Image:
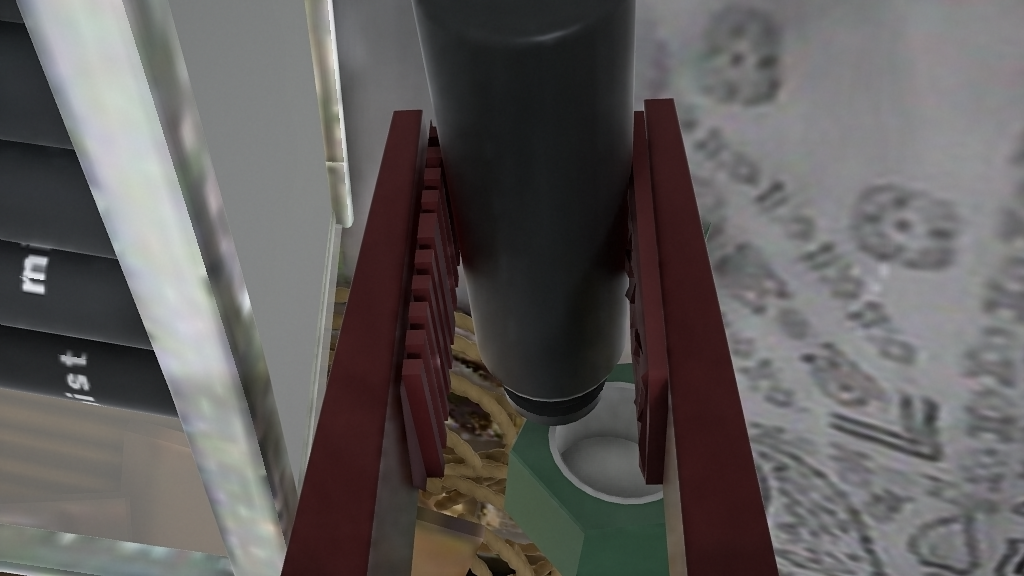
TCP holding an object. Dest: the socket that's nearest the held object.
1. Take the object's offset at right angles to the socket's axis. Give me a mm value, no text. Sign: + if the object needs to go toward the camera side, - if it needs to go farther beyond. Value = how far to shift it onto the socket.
-3.0

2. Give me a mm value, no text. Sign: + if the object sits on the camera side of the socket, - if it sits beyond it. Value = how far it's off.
3.0

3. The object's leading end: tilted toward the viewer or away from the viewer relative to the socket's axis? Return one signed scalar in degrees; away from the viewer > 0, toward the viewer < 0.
10.2

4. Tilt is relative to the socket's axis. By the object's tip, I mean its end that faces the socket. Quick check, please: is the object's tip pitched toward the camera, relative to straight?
No

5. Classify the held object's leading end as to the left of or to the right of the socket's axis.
Left

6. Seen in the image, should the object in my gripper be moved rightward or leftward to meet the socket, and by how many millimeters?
Rightward, 13.2 mm

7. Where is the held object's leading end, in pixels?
[554, 383]

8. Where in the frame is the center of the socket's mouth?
[622, 440]

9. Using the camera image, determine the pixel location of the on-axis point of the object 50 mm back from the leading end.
[537, 192]

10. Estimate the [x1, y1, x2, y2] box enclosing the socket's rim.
[555, 386, 689, 497]

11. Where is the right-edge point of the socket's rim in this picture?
[689, 453]

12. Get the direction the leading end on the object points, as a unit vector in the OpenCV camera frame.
[0.08, 0.56, 0.82]

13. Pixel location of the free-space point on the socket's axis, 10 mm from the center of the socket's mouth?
[630, 406]

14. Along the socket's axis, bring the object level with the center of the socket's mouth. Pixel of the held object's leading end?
[546, 439]
